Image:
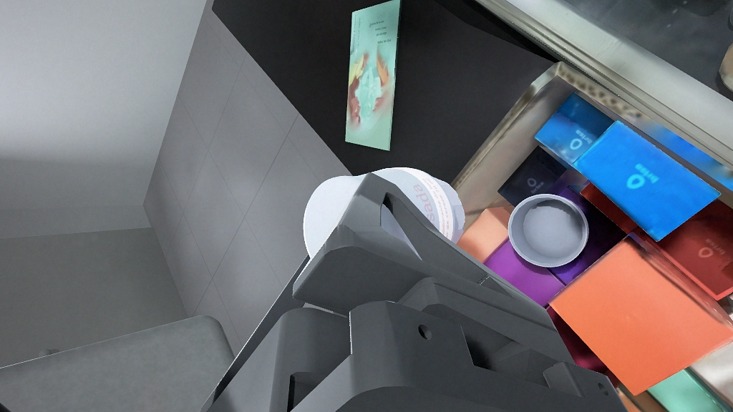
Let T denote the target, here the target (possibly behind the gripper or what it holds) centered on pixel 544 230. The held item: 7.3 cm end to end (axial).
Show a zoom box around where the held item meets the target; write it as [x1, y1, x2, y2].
[310, 60, 630, 380]
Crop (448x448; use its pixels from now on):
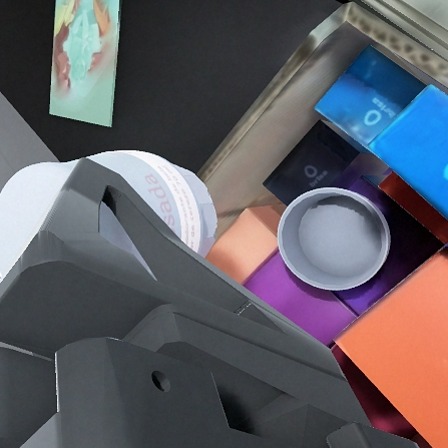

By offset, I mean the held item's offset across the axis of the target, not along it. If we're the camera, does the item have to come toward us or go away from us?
toward us

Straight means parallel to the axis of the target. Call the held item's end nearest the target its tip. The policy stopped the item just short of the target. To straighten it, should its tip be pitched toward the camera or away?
Its tip should be pitched toward the camera.

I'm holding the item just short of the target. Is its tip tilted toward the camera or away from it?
Away from the camera.

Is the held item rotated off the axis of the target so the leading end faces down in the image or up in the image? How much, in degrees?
1.8 degrees up

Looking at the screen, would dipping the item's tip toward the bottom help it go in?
Yes
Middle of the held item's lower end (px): (163, 220)
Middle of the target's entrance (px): (328, 238)
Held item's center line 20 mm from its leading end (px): (136, 224)
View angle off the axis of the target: 16.0 degrees
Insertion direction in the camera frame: [0.66, -0.04, 0.75]
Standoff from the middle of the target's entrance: 107.6 mm
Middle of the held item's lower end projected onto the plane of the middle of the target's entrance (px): (265, 207)
